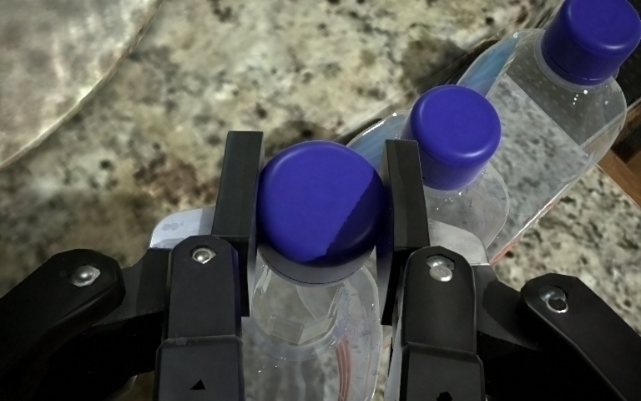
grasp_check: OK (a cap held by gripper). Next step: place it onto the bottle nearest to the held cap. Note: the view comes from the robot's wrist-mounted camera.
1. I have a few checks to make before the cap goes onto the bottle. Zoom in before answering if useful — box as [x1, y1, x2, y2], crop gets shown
[190, 130, 420, 360]
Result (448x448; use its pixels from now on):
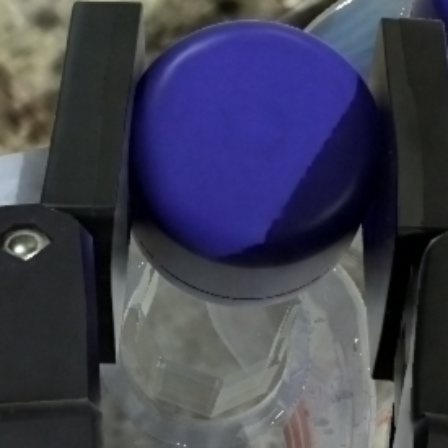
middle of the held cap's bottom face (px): (242, 191)
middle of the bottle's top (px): (216, 304)
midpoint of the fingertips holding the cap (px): (252, 84)
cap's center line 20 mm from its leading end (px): (256, 131)
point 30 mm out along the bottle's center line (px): (238, 229)
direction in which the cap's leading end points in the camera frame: [-0.08, 0.37, 0.93]
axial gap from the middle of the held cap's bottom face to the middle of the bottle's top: 28.2 mm
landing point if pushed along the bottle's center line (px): (221, 266)

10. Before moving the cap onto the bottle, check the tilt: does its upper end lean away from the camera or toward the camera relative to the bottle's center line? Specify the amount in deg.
toward, 3°

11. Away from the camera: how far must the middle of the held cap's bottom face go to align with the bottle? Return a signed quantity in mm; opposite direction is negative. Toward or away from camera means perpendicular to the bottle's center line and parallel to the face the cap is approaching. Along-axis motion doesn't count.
-5.6

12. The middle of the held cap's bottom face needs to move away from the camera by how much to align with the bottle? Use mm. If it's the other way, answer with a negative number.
-5.6
